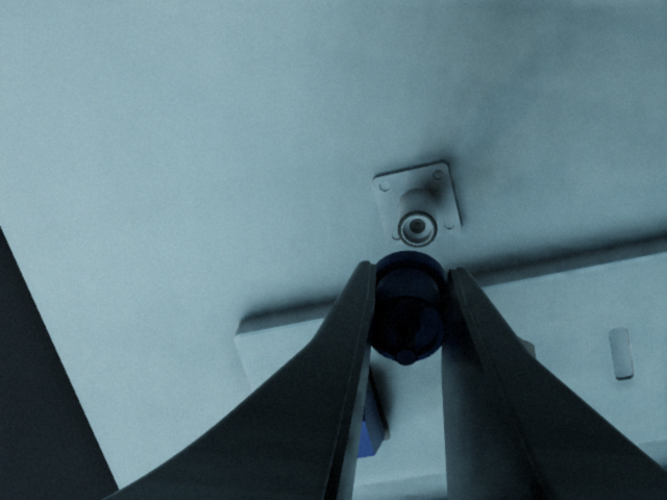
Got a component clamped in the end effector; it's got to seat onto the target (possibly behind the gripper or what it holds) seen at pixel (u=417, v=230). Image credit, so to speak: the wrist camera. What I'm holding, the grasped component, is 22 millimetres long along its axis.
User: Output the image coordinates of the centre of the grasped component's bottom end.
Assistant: (407, 283)

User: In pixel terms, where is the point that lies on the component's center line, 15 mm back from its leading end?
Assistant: (406, 330)

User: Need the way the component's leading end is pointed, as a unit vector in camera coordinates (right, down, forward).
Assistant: [0.09, -0.49, 0.87]

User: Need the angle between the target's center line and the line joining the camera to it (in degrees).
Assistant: 22.1

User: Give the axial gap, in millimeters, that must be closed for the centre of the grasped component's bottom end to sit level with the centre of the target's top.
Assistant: 26.1 mm

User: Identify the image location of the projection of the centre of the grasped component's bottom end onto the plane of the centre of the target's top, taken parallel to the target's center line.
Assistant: (408, 229)

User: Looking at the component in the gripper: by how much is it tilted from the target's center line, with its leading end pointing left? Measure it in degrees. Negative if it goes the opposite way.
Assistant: -0.2

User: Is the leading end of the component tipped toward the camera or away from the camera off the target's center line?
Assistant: Toward

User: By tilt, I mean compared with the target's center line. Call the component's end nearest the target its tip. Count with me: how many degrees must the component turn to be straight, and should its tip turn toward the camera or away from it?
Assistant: 5.7 degrees, away from the camera.

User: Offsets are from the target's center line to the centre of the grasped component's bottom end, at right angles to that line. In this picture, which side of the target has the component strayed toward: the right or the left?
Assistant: It has strayed toward the left.
